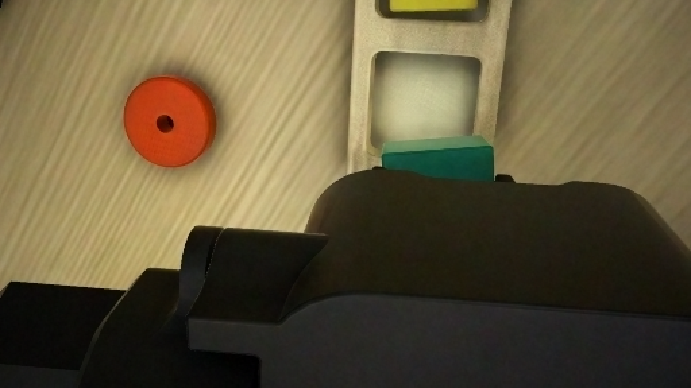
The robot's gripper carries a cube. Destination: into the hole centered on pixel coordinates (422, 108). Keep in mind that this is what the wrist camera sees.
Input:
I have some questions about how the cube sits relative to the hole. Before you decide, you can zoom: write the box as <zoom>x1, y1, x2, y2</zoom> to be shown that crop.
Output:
<zoom>230, 10, 590, 370</zoom>
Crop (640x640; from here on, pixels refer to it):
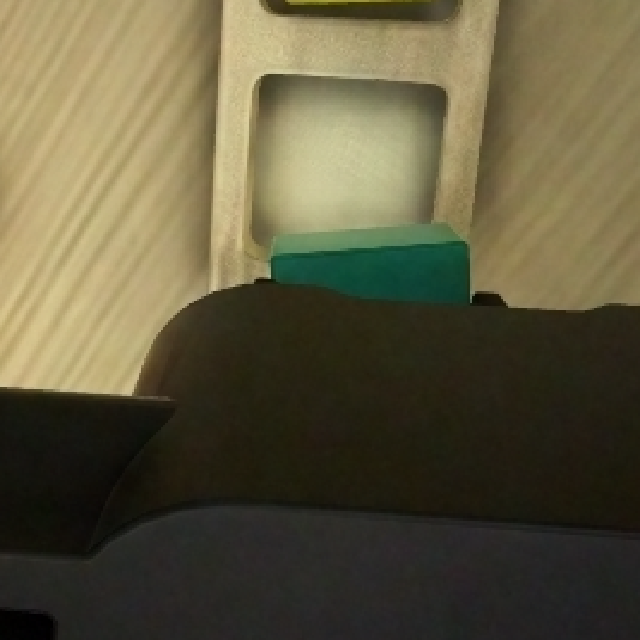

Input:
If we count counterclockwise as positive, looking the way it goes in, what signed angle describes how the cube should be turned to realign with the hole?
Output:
-8°

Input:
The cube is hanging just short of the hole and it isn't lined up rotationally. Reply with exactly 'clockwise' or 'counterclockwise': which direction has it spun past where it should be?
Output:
counterclockwise

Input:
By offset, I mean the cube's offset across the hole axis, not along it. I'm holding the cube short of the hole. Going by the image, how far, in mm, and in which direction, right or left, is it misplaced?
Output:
6.3 mm, right

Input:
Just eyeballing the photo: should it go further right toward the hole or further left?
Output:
It should go further left.

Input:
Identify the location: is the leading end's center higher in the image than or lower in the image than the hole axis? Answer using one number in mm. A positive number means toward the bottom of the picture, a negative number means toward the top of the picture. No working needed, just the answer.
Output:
22.9

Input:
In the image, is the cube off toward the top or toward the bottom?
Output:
Bottom

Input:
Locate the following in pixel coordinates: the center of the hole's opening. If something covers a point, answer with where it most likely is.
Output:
(342, 174)

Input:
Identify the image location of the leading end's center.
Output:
(365, 309)

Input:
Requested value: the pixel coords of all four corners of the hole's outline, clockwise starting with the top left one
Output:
(252, 71), (451, 84), (429, 275), (240, 258)

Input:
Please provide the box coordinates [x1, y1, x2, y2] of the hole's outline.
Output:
[240, 71, 451, 275]

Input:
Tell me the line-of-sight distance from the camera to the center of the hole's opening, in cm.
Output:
23.1 cm

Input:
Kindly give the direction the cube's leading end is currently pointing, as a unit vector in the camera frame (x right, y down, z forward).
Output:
[0.08, -0.23, 0.97]

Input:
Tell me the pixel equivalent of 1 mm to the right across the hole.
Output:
4.9

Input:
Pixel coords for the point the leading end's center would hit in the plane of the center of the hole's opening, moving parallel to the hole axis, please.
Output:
(368, 283)
